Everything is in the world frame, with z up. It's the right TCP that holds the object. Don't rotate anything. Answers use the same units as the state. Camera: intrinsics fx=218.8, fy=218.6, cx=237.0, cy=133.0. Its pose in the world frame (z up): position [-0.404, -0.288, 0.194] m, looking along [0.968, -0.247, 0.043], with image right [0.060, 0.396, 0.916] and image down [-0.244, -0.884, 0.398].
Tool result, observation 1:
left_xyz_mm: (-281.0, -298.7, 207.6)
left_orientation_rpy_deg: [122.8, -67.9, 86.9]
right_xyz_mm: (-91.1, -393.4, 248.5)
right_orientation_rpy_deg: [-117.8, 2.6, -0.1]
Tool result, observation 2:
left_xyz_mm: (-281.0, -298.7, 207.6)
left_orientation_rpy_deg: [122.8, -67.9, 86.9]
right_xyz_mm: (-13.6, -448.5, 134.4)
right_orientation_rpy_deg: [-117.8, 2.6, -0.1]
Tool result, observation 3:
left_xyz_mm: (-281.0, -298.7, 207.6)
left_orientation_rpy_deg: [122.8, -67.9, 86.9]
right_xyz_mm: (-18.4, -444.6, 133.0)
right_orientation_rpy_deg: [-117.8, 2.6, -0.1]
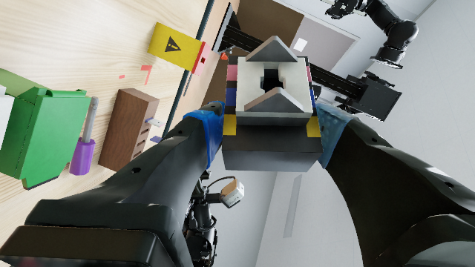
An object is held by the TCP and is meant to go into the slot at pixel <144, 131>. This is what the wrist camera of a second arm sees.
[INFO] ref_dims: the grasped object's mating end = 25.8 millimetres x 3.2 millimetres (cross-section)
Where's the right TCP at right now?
(-18.4, -444.6, 133.0)
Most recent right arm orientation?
[-117.8, 2.6, -0.1]
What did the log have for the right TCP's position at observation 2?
(-13.6, -448.5, 134.4)
